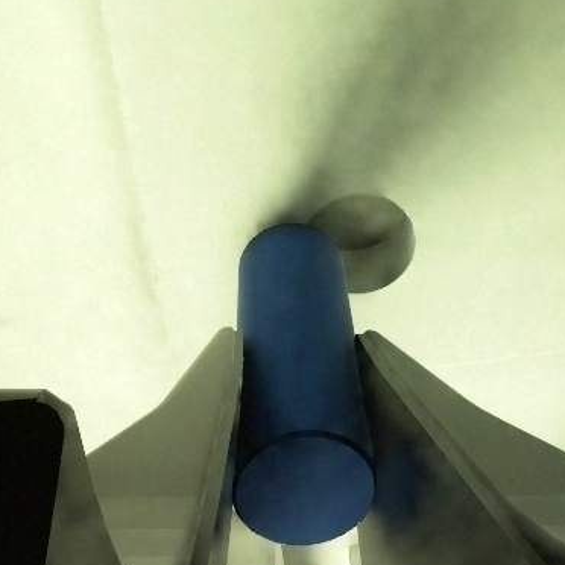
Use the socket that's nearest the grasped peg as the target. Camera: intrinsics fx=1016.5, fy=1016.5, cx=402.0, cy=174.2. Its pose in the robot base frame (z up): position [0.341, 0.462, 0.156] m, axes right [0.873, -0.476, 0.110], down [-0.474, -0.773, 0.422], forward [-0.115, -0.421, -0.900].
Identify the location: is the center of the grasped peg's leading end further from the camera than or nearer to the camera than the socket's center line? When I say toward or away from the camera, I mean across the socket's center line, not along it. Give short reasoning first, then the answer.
Leading end at x=291, y=268, socket at x=359, y=244
Gap along the axis ≈ 1.7 mm
Pushed straight in, it lands at x=291, y=262
Its miss has a component of 11.4 px further from the camera
Scale that way ≈ 5.74 px/mm
Offset = 11.4 / 5.74 = 2.0 mm
Final answer: Further
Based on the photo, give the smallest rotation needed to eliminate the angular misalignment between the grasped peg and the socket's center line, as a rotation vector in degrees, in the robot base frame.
[0, -2, 0]
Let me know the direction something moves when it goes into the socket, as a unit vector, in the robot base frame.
[0.00, 0.00, -1.00]
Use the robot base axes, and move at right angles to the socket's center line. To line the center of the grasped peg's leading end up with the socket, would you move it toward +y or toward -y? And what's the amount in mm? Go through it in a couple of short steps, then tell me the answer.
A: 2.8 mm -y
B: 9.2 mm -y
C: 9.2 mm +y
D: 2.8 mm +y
Move to the right ≈ 10.5 mm, along [0.90, -0.44, 0.00]
Move further from the camera ≈ -2.0 mm, along [-0.44, -0.90, 0.00]
y: 10.5 × -0.44 + -2.0 × -0.9 = -2.8 mm
Final answer: A
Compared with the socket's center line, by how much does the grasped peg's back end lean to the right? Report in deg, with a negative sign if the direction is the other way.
+1
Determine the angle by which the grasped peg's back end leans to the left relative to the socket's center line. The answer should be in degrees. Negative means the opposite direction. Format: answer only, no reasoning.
-1
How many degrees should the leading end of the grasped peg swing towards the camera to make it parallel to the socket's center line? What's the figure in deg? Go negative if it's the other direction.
+1
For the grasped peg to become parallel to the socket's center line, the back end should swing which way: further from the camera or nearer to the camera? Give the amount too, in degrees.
Further, 1 degree
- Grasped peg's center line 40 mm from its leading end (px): x=302, y=437
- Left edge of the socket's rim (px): x=301, y=249
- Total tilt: 2 degrees
